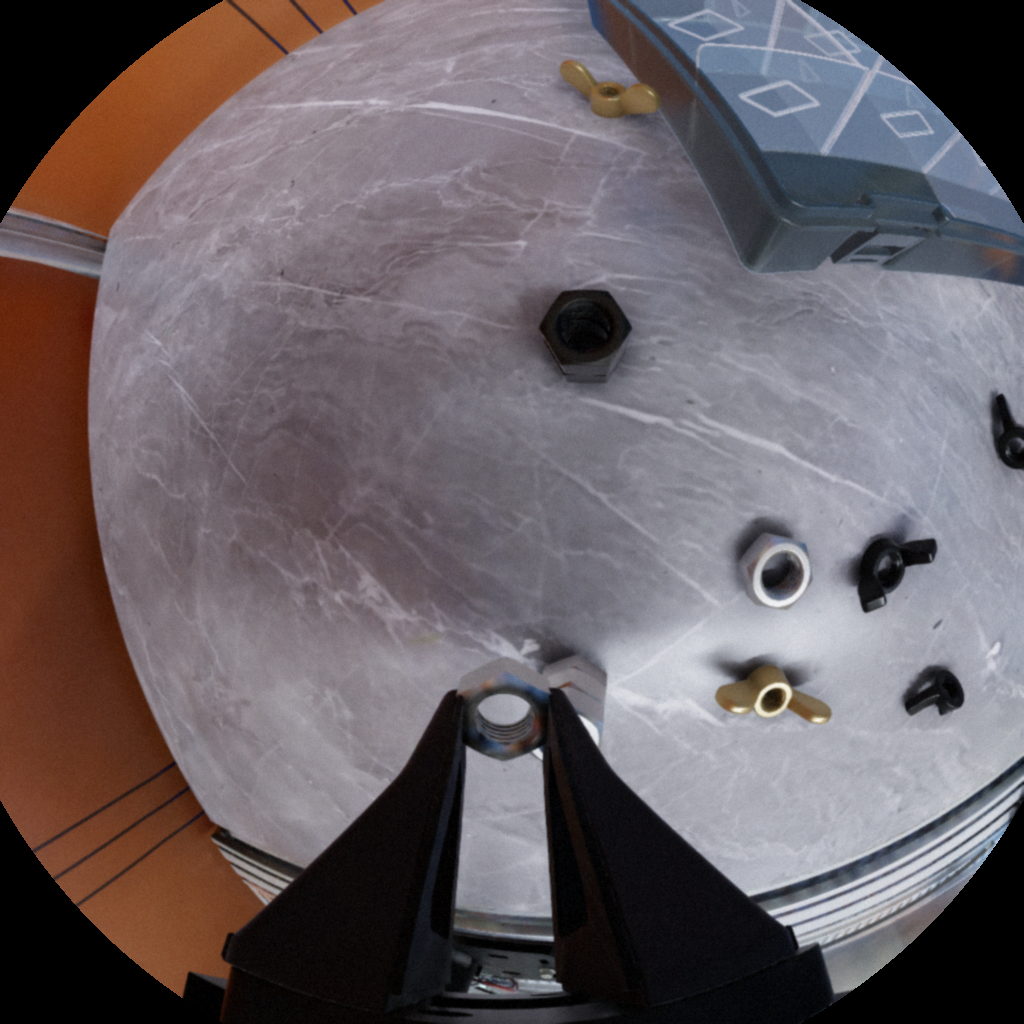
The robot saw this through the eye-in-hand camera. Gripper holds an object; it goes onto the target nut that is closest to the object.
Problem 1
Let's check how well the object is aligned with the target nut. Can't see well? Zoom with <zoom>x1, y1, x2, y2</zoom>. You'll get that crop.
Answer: <zoom>320, 520, 600, 800</zoom>
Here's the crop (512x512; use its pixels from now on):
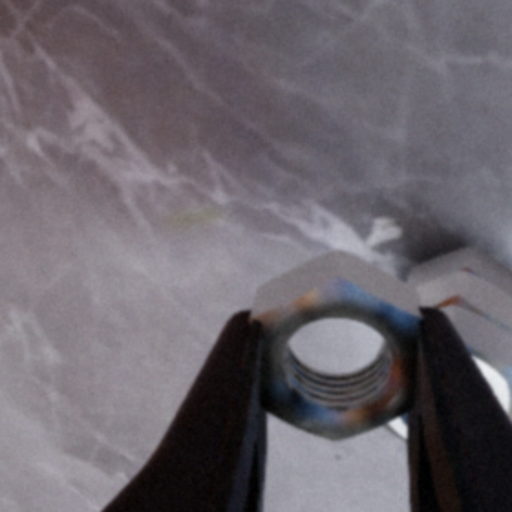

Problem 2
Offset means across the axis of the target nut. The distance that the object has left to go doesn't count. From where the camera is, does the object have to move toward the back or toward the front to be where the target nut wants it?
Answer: back

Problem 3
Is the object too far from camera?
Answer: No

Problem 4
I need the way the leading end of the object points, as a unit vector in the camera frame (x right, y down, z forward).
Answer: [-0.03, -0.02, 1.00]

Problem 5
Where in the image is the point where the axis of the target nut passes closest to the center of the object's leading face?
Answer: (433, 436)

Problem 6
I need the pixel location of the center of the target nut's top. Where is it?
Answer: (441, 403)

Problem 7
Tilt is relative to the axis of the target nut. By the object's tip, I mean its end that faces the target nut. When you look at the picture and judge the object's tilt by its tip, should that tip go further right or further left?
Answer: The tip should go further right.

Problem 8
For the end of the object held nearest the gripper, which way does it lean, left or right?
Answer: right

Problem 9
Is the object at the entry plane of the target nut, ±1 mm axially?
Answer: No

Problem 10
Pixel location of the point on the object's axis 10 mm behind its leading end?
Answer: (337, 360)

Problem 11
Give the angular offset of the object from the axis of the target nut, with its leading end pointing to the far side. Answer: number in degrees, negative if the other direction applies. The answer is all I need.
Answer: +8

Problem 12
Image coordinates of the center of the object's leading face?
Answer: (336, 327)
